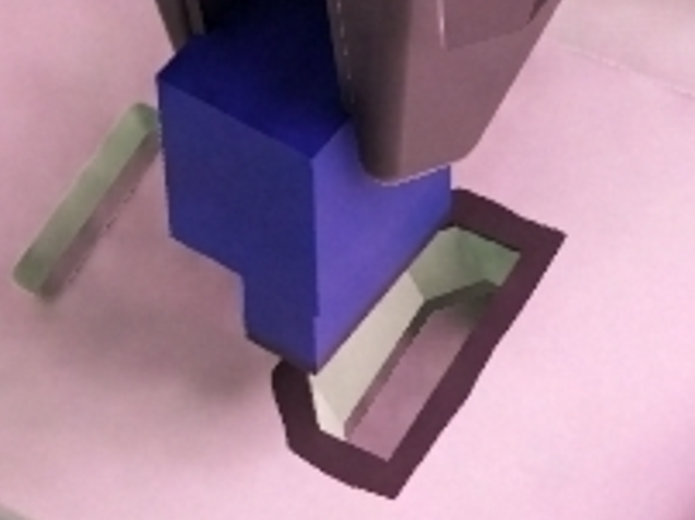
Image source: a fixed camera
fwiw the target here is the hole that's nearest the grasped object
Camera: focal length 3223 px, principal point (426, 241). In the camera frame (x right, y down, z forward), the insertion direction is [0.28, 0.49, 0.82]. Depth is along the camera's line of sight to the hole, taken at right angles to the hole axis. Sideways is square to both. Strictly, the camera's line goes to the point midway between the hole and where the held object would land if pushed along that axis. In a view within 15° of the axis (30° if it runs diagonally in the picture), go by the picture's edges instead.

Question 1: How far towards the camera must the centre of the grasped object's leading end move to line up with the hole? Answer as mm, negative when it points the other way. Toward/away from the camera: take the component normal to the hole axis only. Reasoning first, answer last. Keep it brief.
Lower end at (338, 270), hole at (401, 330)
Gap along the axis ≈ 7.8 mm
Pushed straight in, it lands at (371, 324)
Its miss has a component of 21.2 px farther from the camera
Scale that way ≈ 11.78 px/mm
Offset = 21.2 / 11.78 = 1.8 mm
Answer: +1.8
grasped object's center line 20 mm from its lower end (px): (332, 78)
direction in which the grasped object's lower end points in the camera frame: [-0.01, 0.62, 0.79]
